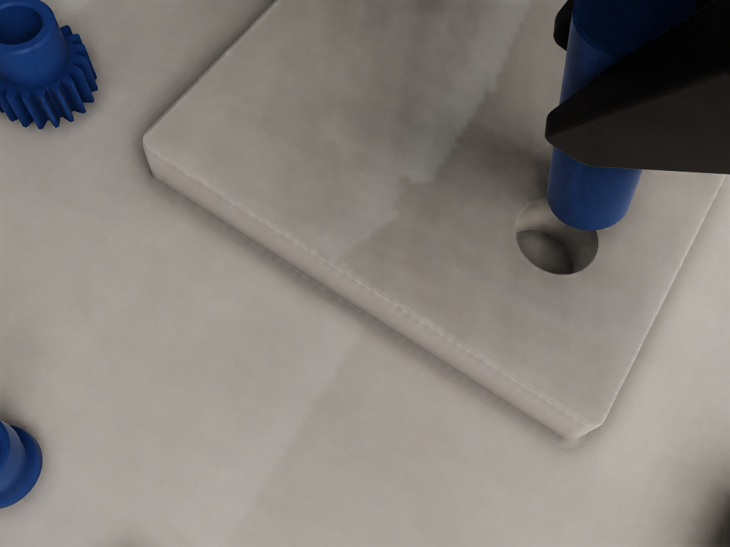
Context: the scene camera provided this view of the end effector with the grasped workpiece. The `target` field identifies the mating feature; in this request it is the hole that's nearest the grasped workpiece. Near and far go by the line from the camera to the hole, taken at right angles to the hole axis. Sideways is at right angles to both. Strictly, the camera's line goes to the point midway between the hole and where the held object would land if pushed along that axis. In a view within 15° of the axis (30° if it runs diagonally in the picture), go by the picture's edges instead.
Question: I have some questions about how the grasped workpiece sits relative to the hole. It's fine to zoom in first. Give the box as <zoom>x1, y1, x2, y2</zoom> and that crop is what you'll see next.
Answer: <zoom>300, 0, 730, 430</zoom>
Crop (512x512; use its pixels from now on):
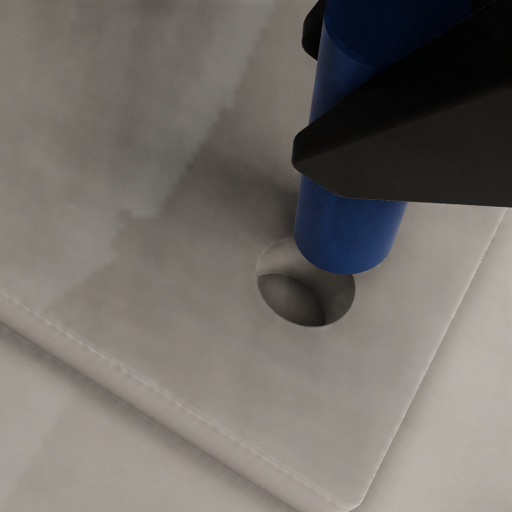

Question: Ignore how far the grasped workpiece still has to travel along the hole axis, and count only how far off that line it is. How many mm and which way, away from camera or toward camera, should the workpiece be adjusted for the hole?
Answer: 7.5 mm toward the camera.

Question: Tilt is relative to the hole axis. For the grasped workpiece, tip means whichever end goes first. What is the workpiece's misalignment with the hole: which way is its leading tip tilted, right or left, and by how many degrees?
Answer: Right, 11.4 degrees

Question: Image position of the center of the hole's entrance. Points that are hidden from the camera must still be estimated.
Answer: (305, 280)

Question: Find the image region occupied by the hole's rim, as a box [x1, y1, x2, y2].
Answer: [257, 237, 354, 325]

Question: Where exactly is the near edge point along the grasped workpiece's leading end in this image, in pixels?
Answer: (318, 269)

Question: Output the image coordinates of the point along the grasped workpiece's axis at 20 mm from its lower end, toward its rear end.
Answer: (360, 162)

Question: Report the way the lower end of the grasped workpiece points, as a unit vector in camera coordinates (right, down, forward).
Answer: [0.16, 0.41, 0.90]

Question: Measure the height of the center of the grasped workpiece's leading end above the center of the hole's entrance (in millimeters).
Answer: 6.3

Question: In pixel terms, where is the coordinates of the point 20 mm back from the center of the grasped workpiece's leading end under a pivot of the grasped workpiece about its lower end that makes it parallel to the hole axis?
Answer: (395, 162)

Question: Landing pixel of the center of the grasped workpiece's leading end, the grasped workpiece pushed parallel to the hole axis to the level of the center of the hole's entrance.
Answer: (329, 251)
